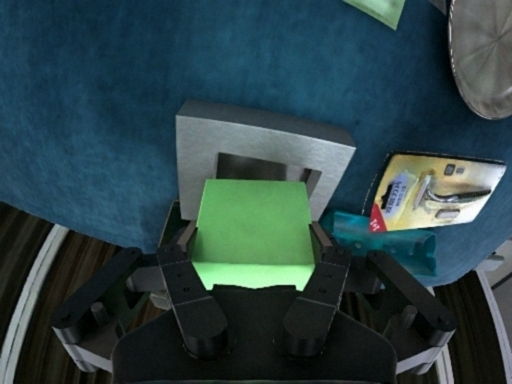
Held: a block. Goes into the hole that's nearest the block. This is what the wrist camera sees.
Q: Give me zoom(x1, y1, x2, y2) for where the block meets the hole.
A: zoom(160, 100, 380, 320)
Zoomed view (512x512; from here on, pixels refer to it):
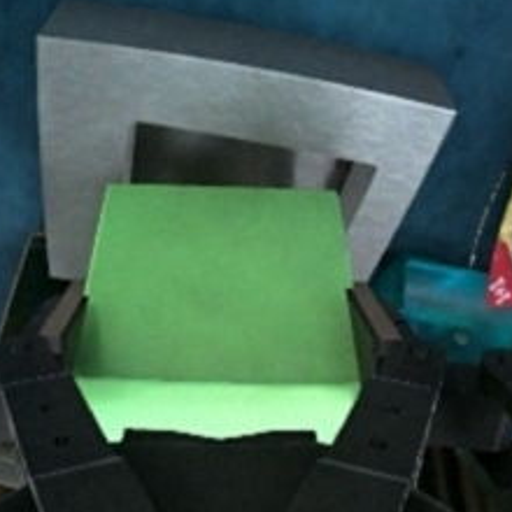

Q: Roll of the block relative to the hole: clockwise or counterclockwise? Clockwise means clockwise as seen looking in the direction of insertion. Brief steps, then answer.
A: Across its leading end, its midline runs from [117, 244] to [323, 253]
Matched to the hole, that would run from [116, 233] to [319, 263]
So it's rolled about 9° counterclockwise
Final answer: Counterclockwise

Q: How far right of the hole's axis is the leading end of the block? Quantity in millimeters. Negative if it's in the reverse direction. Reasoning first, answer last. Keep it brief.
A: Leading end at [220, 249], hole at [235, 221]
Gap along the axis ≈ 3.5 mm
Pushed straight in, it lands at [220, 241]
Its miss has a component of 14.1 px left
Scale that way ≈ 2.96 px/mm
Offset = 14.1 / 2.96 = 4.8 mm
Final answer: -4.8

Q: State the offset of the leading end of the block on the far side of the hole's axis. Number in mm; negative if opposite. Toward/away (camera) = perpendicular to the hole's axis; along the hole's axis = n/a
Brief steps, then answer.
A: Leading end at [220, 249], hole at [235, 221]
Gap along the axis ≈ 3.5 mm
Pushed straight in, it lands at [220, 241]
Its miss has a component of 21.3 px farther from the camera
Scale that way ≈ 2.05 px/mm
Offset = 21.3 / 2.05 = 10.4 mm
Final answer: 10.4

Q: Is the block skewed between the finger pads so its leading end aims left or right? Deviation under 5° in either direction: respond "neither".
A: neither

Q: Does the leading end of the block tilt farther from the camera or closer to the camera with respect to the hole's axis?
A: Closer

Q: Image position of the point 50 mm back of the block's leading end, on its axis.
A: [211, 381]

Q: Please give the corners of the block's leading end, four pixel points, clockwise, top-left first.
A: [105, 179], [337, 188], [311, 303], [128, 295]

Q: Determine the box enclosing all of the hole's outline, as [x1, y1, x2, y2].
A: [117, 119, 380, 295]

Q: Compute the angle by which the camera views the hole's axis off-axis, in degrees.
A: 45°

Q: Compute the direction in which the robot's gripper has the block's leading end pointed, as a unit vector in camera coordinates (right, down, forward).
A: [0.04, -0.72, 0.70]

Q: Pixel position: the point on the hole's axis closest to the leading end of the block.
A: [235, 228]

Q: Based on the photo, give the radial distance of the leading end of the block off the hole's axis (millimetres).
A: 11.4 mm
